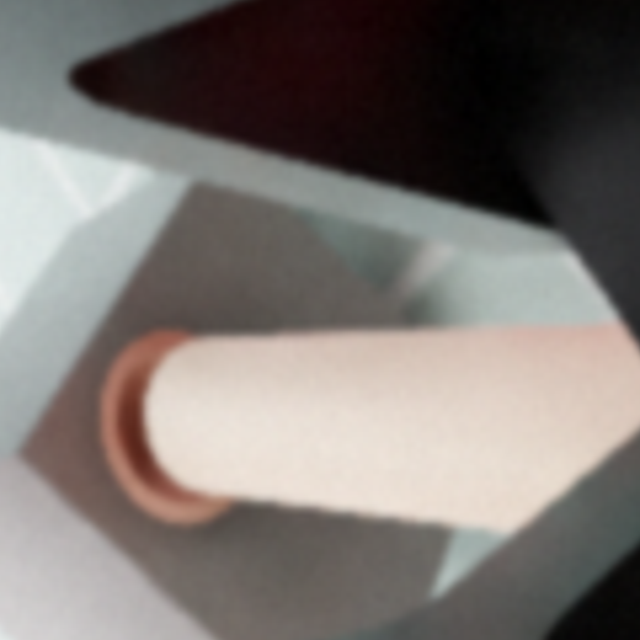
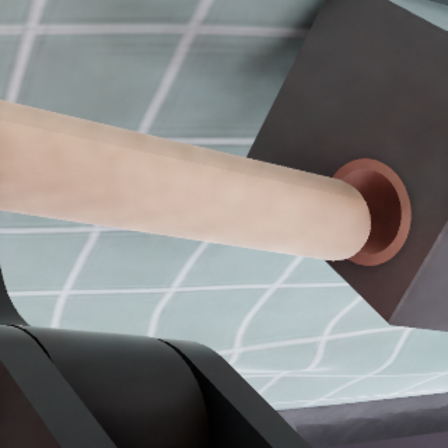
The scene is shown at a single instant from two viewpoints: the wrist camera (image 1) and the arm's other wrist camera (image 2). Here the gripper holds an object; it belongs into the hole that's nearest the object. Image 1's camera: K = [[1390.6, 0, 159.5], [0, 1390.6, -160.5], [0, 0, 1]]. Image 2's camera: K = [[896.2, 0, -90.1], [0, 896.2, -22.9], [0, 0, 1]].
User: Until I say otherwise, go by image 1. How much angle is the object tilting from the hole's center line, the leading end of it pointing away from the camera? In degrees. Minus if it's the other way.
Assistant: +4
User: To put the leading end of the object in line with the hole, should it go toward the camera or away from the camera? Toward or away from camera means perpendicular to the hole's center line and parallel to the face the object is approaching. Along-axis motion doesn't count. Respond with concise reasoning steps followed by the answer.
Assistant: Image 1: leading end at (193,413), hole at (179,424)
Image 2: leading end at (339,220), hole at (364,211)
Let g be the gap along the axis, d the offset away from image 1's camera, and s the offset downward in image 1
s ≈ -0.6 mm
In image 1 it looks 1.9 mm out along the axis: 0.56 g + 0.83 d = 1.9
In image 2 it looks 2.6 mm across the axis (down is positive): -0.89 d - 0.46 s = 2.6
Solving: g = 7.3 mm, d = -2.6 mm
Answer: Away
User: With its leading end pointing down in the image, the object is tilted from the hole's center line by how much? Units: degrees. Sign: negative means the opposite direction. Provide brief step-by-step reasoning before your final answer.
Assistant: Leading end at (193,413)
50 mm back along its center line: (515,426)
If it were straight, that would be at (506,298)
The difference has a component of 122.7 px down in the image
At about 12.99 px/mm, that's 122.7 / 12.99 = 9.4 mm
Its tail end leans asin(9.4 / 50) = 11° that way, so its leading end points up in the image
Answer: -11
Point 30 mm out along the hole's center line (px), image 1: (337,366)
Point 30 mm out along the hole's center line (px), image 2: (247,190)
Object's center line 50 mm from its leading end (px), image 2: (168,187)
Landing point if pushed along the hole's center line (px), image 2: (366,225)
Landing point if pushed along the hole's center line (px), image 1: (159,425)
